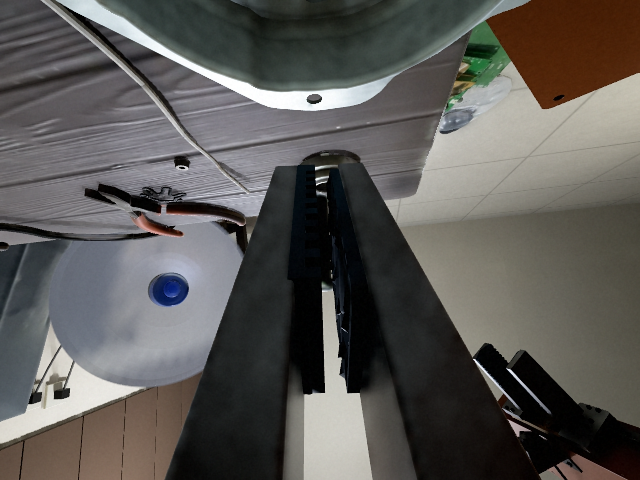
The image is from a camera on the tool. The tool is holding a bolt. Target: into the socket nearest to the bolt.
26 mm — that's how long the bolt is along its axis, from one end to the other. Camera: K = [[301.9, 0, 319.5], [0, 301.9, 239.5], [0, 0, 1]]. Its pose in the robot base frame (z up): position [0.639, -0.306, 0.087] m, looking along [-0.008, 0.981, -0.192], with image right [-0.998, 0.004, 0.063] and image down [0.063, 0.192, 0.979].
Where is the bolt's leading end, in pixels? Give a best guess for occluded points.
[319, 195]
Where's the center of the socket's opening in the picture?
[314, 99]
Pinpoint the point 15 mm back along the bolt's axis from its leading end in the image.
[322, 248]
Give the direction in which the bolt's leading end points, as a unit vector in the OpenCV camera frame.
[-0.04, -0.97, 0.25]
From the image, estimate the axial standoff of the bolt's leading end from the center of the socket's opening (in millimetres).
29.9
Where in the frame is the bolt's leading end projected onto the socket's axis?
[320, 195]
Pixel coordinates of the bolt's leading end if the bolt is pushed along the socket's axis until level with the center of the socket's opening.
[313, 98]
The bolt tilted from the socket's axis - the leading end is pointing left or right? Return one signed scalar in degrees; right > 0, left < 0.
1
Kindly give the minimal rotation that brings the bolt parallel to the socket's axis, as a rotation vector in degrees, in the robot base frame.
[-3, -1, 0]
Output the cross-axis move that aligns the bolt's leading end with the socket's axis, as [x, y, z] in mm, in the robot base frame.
[-0.3, 0.1, 0.0]
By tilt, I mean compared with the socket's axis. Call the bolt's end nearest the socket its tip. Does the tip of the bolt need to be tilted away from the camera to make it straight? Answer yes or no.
no
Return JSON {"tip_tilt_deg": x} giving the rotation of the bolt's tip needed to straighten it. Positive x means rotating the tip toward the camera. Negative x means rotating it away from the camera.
{"tip_tilt_deg": 3}
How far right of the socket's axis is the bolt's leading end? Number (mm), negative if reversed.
-0.3
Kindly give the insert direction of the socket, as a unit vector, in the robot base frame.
[0.00, 0.00, -1.00]
